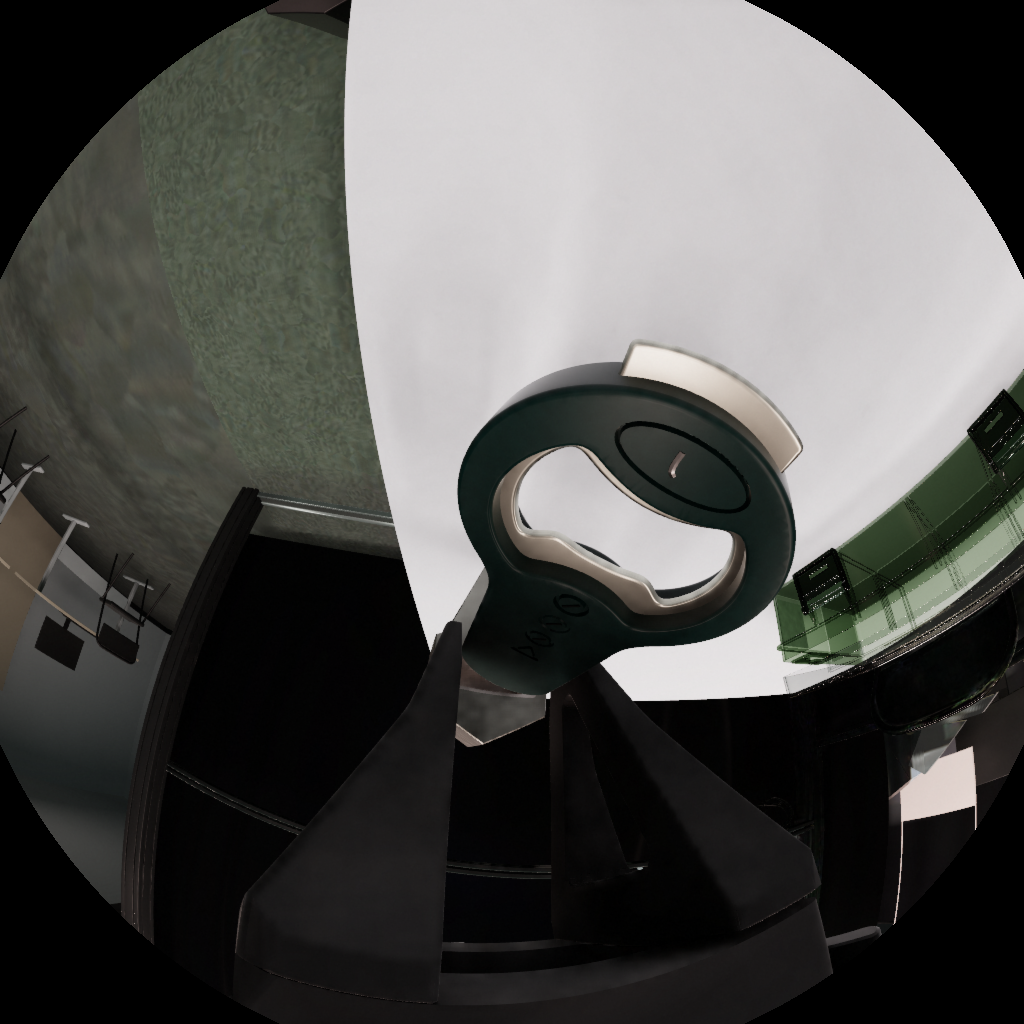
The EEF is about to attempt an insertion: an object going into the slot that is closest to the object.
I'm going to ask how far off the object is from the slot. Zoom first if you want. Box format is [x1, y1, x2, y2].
[340, 440, 680, 780]
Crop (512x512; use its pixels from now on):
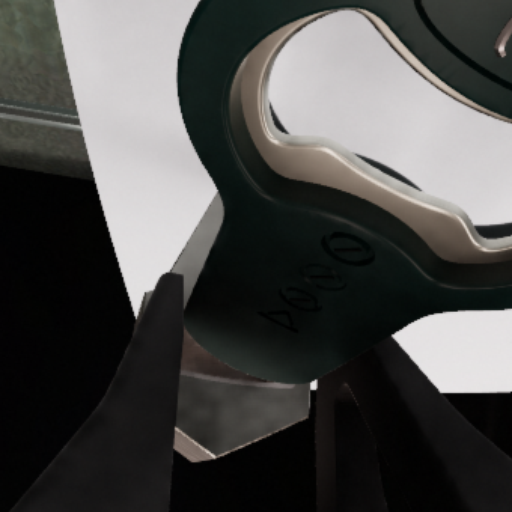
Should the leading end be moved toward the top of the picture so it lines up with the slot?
Yes
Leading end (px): [240, 348]
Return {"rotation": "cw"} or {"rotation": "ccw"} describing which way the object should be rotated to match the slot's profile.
{"rotation": "ccw"}
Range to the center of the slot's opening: 13.0 cm
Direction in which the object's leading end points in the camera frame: [-0.26, 0.60, 0.76]
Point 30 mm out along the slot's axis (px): [264, 320]
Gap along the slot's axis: 15.0 mm
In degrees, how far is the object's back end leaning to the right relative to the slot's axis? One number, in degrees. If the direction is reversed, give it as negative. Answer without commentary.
-1
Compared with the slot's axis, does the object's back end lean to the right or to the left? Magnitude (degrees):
Left, 1°
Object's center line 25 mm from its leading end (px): [277, 310]
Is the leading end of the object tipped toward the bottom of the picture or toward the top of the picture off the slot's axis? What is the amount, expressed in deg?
Down, 1°
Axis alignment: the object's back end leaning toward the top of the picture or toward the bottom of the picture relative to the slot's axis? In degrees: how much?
Up, 1°
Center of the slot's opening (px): [226, 356]
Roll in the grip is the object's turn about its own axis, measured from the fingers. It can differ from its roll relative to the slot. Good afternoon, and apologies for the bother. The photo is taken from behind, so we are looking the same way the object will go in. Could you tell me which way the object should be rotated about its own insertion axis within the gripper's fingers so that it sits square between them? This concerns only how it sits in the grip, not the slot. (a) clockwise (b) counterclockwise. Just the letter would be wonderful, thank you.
b
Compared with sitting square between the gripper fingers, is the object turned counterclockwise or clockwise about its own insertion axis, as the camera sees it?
Clockwise
